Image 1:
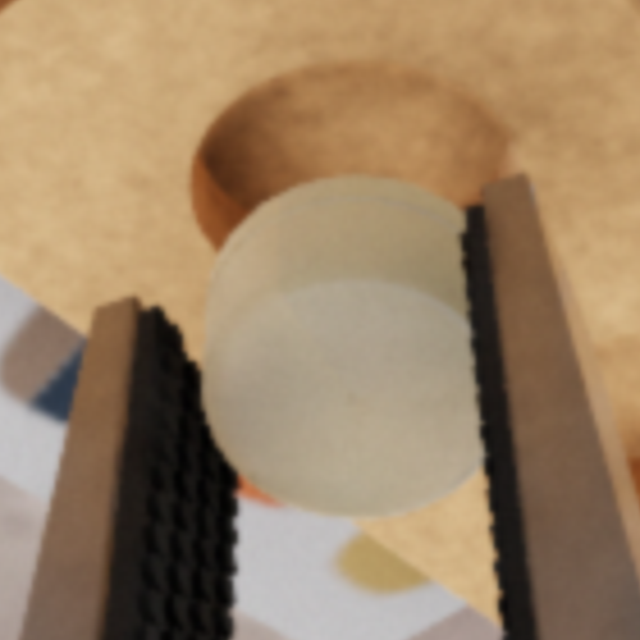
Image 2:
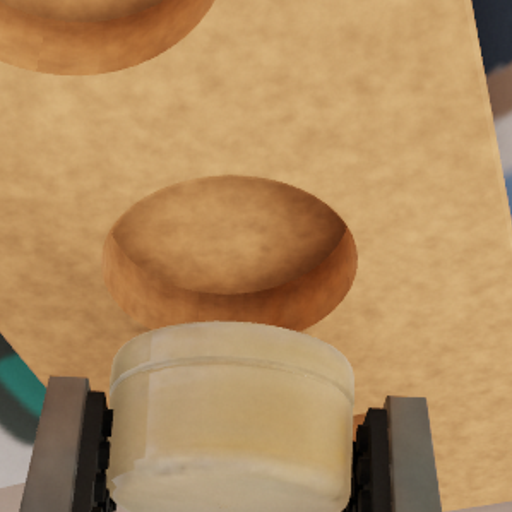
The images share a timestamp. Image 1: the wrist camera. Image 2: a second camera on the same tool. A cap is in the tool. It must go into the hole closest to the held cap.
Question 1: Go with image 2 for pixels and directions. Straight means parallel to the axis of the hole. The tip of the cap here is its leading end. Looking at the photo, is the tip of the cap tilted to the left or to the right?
To the right.
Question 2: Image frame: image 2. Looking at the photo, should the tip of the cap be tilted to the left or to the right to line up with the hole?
To the left.
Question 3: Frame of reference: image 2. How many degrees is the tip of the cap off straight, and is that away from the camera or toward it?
14°, toward the camera
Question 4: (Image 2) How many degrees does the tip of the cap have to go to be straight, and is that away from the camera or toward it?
14°, away from the camera
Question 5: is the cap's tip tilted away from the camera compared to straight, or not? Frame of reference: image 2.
no
